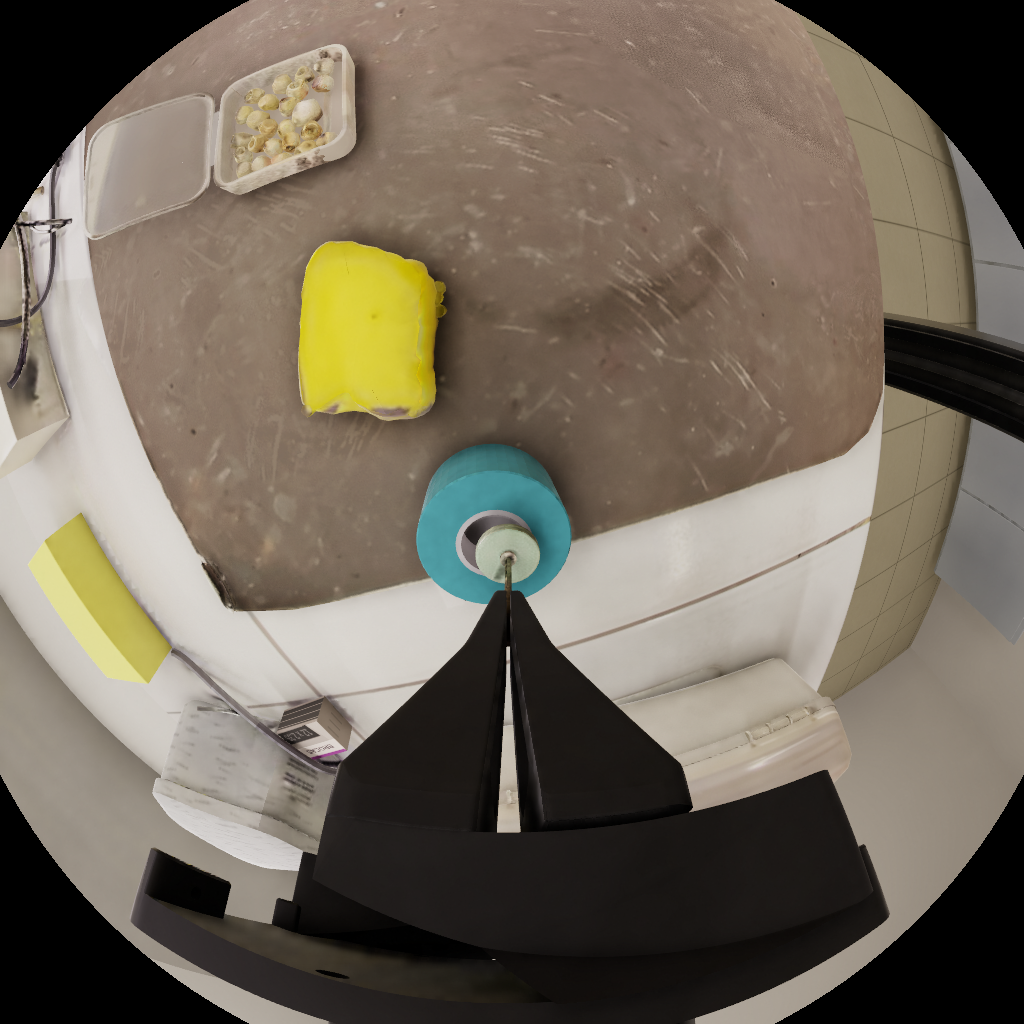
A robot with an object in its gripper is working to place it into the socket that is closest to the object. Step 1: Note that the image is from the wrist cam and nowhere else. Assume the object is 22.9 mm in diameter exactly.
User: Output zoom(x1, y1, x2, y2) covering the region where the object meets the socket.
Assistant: zoom(420, 450, 600, 630)
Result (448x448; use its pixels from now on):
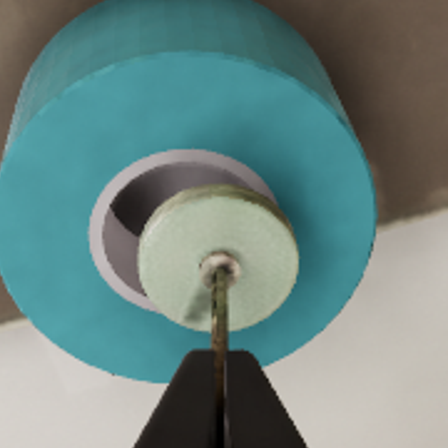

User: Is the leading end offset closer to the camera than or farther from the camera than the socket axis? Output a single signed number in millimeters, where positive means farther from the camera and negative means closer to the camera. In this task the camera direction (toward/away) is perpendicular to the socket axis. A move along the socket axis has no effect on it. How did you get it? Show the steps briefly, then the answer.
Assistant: Leading end at (217, 251), socket at (185, 236)
Gap along the axis ≈ 5.4 mm
Pushed straight in, it lands at (214, 232)
Its miss has a component of 0.9 px closer to the camera
Scale that way ≈ 5.68 px/mm
Offset = 0.9 / 5.68 = 0.2 mm
Final answer: -0.2

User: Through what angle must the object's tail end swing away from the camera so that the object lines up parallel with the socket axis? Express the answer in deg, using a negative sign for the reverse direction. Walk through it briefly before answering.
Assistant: If it were straight, the object would be seen about 32° from end-on
It's seen about 31° from end-on
Its tail end leans 32 - 31 = 1° closer to the camera, so its leading end points farther from the camera
Final answer: 1

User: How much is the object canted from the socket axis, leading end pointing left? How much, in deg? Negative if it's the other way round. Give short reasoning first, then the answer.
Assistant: Leading end at (217, 251)
20 mm back along its center line: (225, 330)
If it were straight, that would be at (229, 333)
The difference has a component of 3.8 px left
At about 7.79 px/mm, that's 3.8 / 7.79 = 0.5 mm
Its tail end leans asin(0.5 / 20) = 1° that way, so its leading end points right
Final answer: -1

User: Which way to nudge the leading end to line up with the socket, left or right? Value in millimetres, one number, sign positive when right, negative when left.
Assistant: -4.4

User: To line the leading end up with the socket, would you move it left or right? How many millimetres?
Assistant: 4.4 mm left
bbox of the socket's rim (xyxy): [101, 161, 268, 305]
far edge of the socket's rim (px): (194, 304)
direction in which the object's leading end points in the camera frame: [-0.06, -0.42, 0.90]
